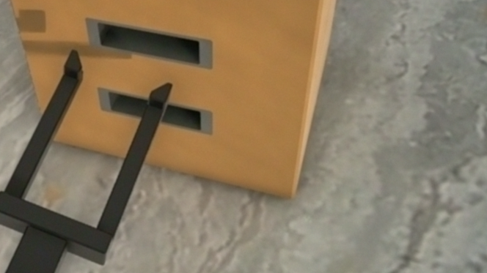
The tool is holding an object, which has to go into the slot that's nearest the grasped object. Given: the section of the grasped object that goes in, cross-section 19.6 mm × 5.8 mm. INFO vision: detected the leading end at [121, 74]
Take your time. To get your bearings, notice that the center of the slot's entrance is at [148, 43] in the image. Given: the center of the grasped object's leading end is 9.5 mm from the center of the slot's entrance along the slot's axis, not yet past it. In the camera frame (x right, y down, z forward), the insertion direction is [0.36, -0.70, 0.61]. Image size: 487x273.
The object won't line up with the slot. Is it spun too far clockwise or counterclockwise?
It's spun 12° too far clockwise.
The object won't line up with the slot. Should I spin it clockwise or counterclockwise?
Spin it 12° counterclockwise.
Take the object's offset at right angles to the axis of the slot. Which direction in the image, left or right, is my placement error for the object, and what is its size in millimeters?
Left, 2.3 mm
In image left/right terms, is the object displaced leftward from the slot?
Yes
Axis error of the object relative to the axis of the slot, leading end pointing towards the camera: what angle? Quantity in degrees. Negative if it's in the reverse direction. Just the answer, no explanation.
5
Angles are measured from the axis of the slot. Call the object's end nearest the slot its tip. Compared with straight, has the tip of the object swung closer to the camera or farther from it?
closer
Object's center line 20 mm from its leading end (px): [80, 164]
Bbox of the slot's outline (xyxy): [97, 22, 199, 64]
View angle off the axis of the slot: 50 degrees
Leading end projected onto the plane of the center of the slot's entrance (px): [137, 38]
